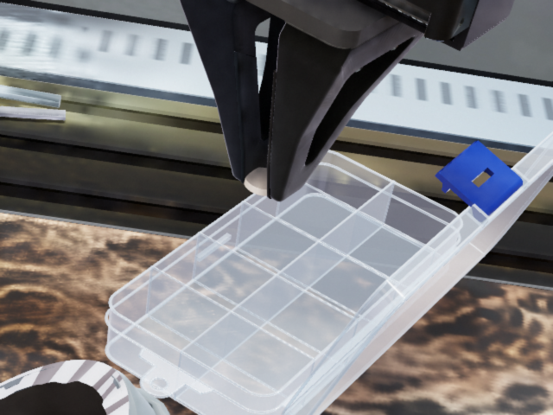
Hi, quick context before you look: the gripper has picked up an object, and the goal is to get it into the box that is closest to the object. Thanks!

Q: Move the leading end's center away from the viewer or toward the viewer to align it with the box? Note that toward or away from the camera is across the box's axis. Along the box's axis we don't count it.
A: away
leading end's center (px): [261, 187]
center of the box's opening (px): [259, 237]
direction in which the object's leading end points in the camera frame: [-0.18, 0.80, 0.57]
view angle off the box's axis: 53.8°

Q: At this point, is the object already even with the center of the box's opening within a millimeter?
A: no
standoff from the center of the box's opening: 23 mm
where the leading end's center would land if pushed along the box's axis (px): [251, 246]
